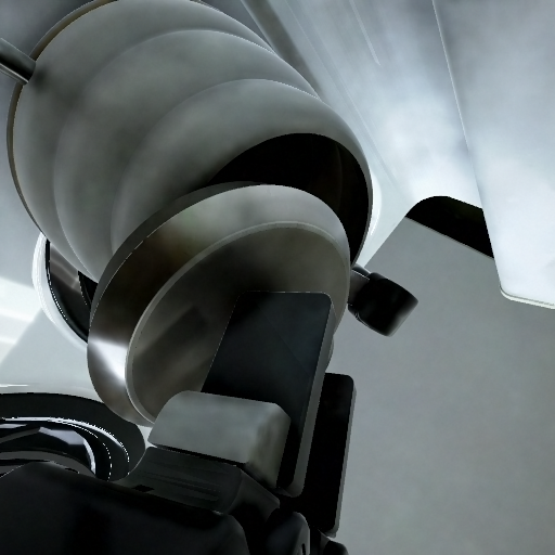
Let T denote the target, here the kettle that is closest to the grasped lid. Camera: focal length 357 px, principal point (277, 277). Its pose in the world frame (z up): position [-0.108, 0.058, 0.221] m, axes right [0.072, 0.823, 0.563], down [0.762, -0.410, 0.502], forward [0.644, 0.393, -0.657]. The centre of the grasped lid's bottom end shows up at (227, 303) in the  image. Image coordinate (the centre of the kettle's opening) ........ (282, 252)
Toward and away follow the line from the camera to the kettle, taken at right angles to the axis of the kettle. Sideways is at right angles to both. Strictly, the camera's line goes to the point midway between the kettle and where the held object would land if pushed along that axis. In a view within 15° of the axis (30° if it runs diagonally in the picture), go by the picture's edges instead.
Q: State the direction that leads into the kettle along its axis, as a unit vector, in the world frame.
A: [0.00, 0.00, -1.00]
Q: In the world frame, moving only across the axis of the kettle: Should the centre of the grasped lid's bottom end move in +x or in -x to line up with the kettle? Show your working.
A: Move down in the image ≈ -24.4 mm, along [0.47, -0.88, 0.00]
Move away from the camera ≈ 8.0 mm, along [0.88, 0.47, 0.00]
x: -24.4 × 0.47 + 8.0 × 0.88 = -4.4 mm
Answer: -x
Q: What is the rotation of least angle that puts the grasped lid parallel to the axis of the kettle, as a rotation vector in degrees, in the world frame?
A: [-1, 0, 0]
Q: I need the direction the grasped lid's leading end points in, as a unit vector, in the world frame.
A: [0.01, 0.01, -1.00]
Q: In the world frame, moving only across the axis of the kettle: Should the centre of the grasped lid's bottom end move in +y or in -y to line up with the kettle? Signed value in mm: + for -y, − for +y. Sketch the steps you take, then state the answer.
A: Move down in the image ≈ -24.4 mm, along [0.47, -0.88, 0.00]
Move away from the camera ≈ 8.0 mm, along [0.88, 0.47, 0.00]
y: -24.4 × -0.88 + 8.0 × 0.47 = 25.2 mm
Answer: -25.2
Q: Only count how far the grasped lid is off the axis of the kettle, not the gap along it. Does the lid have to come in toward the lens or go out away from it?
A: out
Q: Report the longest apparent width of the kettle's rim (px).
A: 238
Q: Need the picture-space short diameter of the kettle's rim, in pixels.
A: 164
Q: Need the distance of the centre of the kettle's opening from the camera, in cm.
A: 12.3 cm
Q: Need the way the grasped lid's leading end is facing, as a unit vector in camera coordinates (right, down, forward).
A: [-0.55, -0.50, 0.66]
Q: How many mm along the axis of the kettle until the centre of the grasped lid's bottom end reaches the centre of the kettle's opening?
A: 5.5 mm
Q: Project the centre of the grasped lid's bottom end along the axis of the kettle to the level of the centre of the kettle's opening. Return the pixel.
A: (219, 293)
